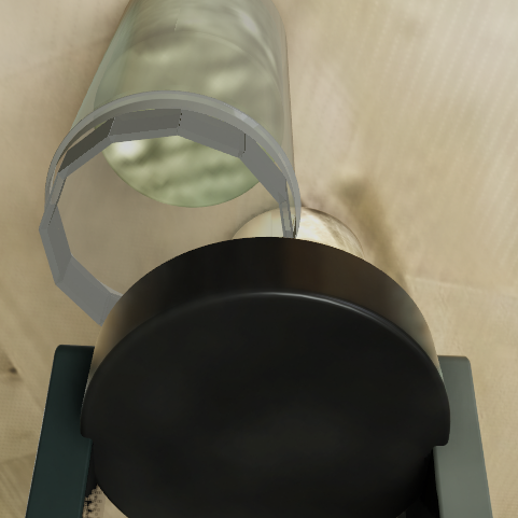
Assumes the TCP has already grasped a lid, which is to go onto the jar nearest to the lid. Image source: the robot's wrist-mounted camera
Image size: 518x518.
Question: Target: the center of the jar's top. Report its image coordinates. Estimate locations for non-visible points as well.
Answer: [168, 244]

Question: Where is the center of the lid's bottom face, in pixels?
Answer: [265, 380]

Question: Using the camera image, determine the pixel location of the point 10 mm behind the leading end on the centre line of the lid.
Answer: [266, 428]

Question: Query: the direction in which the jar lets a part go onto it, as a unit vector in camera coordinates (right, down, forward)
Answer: [-0.02, -0.51, 0.86]

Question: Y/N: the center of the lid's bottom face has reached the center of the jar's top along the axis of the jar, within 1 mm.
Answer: No

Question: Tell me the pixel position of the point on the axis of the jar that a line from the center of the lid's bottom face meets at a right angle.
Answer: [147, 358]

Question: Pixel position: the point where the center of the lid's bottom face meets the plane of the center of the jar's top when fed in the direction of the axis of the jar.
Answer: [265, 264]

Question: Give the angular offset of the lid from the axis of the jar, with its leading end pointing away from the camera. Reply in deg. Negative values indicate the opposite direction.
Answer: -1.3

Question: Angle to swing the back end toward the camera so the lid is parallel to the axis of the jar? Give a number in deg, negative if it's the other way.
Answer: +1.3

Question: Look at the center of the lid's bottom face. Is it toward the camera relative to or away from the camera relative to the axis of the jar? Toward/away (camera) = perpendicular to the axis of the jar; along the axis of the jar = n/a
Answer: Away
